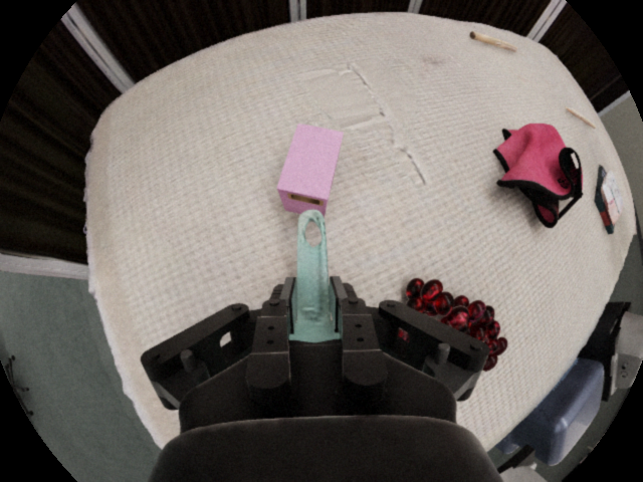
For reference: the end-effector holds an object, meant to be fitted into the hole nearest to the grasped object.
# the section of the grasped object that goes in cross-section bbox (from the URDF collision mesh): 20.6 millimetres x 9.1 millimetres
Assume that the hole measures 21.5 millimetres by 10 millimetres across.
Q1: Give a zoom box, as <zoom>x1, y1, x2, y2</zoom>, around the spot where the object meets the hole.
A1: <zoom>220, 180, 370, 330</zoom>
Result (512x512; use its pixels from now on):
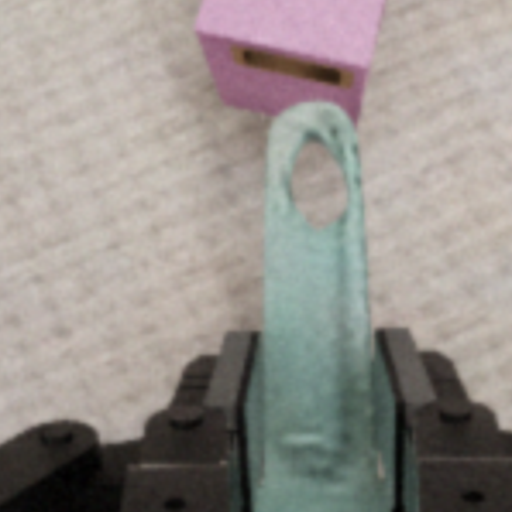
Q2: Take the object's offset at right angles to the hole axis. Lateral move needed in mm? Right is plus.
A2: -6.3 mm
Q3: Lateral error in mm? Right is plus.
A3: 6.3 mm
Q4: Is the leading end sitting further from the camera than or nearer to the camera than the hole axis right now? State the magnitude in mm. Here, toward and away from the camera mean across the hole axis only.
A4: Unclear from this view: probably between 11.0 mm nearer and 1.0 mm nearer. I'd look again from closer, or from another side.
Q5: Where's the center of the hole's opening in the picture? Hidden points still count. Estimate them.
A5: (292, 67)
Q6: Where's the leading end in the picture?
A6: (313, 105)
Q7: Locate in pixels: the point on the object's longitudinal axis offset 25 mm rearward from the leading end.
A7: (316, 223)
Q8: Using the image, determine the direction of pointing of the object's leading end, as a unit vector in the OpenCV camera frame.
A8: [-0.03, -0.99, 0.15]
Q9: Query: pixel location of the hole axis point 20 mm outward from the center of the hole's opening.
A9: (269, 154)
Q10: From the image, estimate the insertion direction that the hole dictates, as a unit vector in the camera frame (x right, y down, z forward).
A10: [0.22, -0.96, 0.17]
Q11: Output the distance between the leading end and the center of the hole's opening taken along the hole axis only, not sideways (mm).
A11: 8.3 mm
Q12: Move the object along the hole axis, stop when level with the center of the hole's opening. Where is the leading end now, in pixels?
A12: (322, 68)
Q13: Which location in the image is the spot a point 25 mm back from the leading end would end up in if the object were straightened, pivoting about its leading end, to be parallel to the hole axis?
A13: (284, 220)
